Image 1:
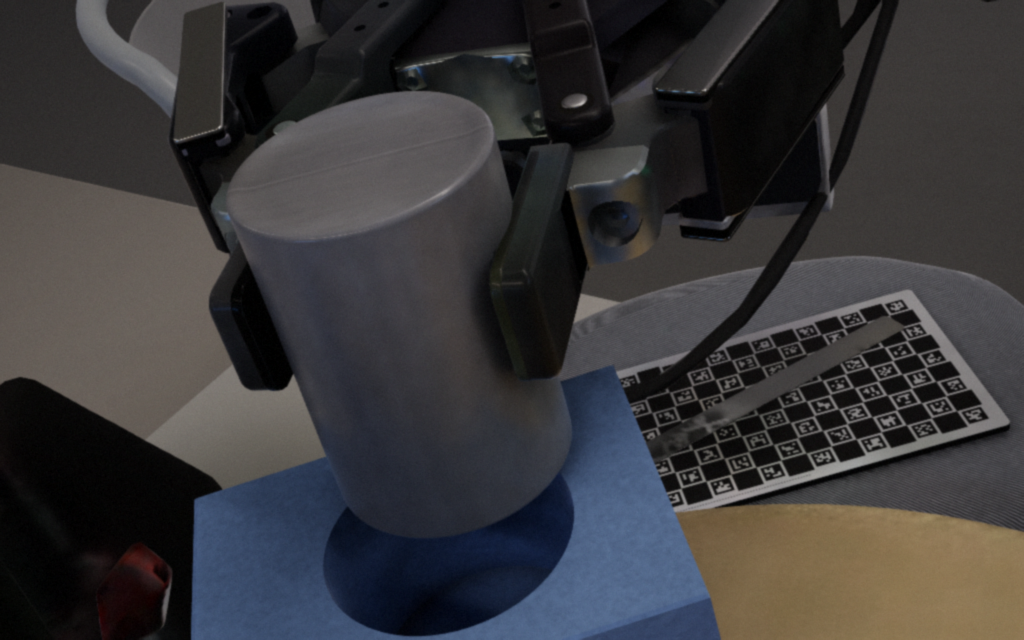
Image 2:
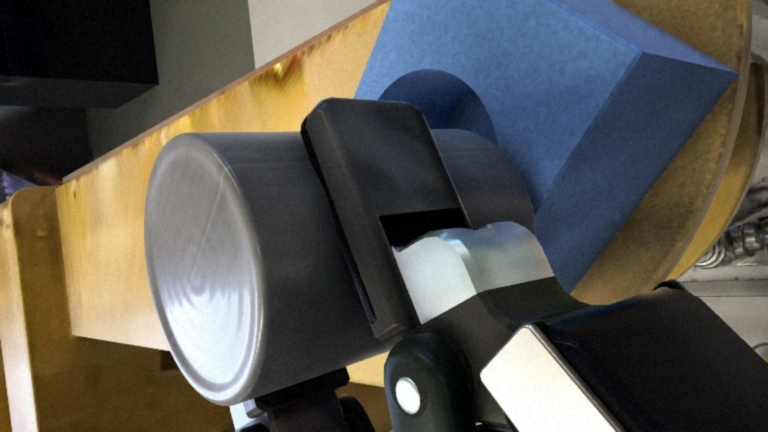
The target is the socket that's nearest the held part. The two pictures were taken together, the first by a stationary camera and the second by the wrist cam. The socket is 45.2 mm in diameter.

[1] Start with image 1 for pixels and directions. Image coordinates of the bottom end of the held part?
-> (455, 452)
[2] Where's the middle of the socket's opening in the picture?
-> (447, 532)
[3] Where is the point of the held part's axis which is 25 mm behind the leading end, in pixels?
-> (418, 344)
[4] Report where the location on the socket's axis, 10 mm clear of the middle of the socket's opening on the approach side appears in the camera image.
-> (431, 490)
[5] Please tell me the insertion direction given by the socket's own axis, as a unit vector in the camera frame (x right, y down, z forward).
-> [0.25, 0.79, 0.56]
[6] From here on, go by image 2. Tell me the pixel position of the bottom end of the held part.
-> (454, 224)
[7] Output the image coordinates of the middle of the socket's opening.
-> (422, 163)
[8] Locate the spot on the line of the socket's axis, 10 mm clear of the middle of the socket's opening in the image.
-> (393, 164)
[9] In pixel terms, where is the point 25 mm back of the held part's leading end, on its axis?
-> (372, 239)
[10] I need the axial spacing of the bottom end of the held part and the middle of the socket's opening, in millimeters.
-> 2
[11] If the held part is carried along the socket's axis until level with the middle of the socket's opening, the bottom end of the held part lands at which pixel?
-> (460, 223)
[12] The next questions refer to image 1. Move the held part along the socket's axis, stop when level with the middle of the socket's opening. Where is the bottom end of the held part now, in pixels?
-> (458, 460)
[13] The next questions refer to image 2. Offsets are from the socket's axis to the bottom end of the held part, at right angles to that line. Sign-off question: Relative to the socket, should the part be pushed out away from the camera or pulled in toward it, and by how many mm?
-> Out away from the camera, 10 mm
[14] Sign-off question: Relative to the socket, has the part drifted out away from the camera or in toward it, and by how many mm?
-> In toward the camera, 10 mm
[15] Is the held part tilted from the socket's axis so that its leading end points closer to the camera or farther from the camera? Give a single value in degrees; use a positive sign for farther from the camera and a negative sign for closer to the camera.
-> -1
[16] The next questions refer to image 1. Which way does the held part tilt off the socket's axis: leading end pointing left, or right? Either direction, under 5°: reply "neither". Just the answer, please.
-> neither
